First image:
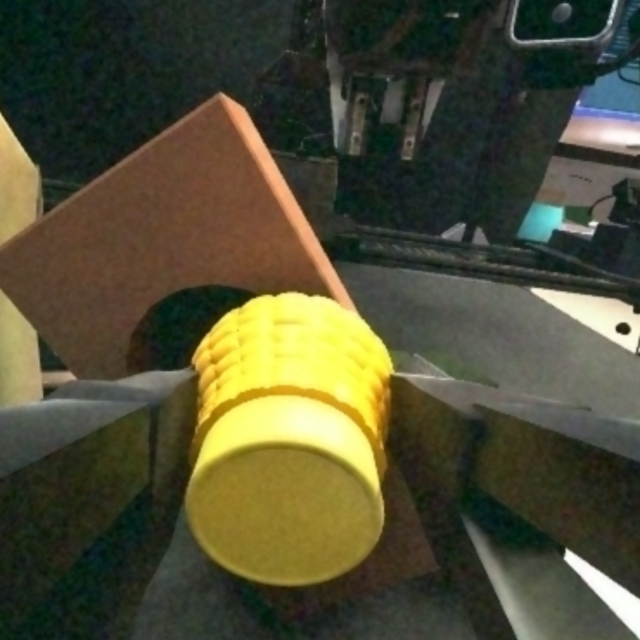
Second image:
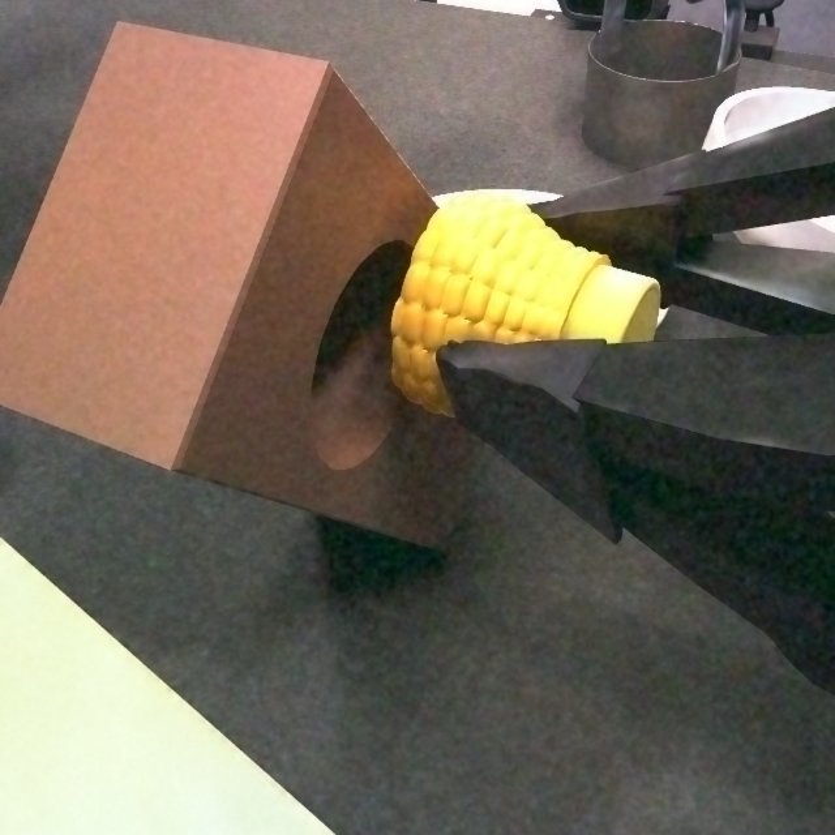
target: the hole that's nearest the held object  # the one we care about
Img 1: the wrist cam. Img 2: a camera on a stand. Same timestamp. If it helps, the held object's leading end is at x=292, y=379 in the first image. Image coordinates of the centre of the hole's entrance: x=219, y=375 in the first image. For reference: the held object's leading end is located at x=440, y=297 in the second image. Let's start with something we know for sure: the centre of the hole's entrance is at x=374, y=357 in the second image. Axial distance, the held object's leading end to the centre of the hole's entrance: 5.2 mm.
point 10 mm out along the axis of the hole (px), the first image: x=211, y=400
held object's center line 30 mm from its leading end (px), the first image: x=285, y=485
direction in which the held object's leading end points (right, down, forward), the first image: [0.06, -0.40, 0.91]
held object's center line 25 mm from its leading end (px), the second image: x=571, y=336
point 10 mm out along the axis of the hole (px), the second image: x=425, y=373
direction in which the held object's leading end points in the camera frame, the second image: [-0.88, -0.31, 0.36]
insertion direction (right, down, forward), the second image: [-0.88, -0.29, 0.37]
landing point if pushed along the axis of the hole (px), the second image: x=414, y=289
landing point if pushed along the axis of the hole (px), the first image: x=292, y=367
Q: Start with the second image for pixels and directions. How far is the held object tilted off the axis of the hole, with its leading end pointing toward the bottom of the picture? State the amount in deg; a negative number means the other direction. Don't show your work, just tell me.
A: -1
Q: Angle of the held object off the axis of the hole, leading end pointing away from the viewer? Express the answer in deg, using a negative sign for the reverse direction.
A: 0
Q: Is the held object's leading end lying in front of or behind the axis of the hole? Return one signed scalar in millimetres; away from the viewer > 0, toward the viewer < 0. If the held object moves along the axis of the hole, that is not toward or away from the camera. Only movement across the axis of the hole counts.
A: 8.7
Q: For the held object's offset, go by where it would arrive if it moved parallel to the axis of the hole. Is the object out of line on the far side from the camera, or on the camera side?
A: On the far side from the camera, 8.7 mm.
